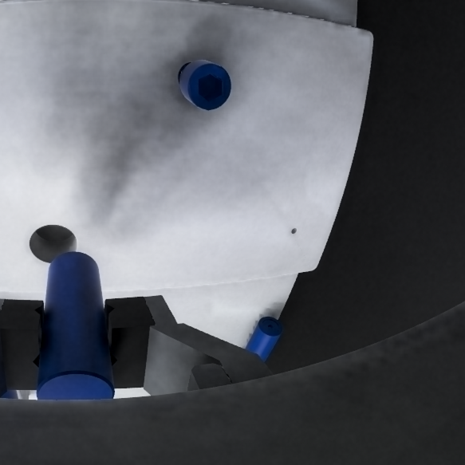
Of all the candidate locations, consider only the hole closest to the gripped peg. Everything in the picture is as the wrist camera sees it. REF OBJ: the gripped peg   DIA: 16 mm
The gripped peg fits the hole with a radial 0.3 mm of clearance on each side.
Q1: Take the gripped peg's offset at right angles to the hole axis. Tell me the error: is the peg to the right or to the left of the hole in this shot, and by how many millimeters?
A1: To the right, 7.0 millimeters

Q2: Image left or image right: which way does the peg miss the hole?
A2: Image right

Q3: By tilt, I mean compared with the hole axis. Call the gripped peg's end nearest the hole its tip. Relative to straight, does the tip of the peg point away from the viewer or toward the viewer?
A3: away

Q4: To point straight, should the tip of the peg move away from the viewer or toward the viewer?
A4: toward

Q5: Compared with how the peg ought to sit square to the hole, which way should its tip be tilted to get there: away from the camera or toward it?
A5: Toward it

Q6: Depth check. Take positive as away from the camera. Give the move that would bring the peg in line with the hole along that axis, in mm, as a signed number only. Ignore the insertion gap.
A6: +1.0
